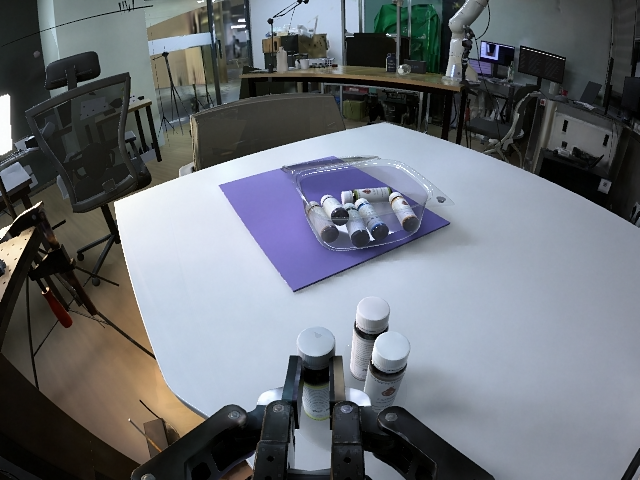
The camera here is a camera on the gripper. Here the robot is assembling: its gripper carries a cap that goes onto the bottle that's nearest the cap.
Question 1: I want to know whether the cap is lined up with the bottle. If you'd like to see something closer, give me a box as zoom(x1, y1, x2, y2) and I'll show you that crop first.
zoom(260, 320, 360, 420)
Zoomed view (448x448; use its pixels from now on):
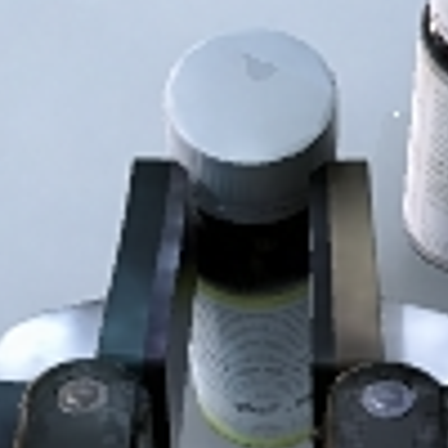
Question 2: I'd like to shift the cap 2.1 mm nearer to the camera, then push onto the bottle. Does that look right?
Yes. It's already straight, so go ahead.
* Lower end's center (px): (253, 154)
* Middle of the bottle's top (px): (253, 179)
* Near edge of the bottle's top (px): (257, 232)
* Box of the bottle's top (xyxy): [191, 128, 315, 232]
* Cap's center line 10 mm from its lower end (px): (251, 109)
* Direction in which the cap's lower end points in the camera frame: [0.01, 0.81, 0.58]
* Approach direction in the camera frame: [0.03, 0.81, 0.58]
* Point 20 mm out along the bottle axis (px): (247, 89)
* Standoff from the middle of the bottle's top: 2.8 mm
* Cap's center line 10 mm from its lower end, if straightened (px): (250, 110)
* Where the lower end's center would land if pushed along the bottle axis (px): (253, 165)
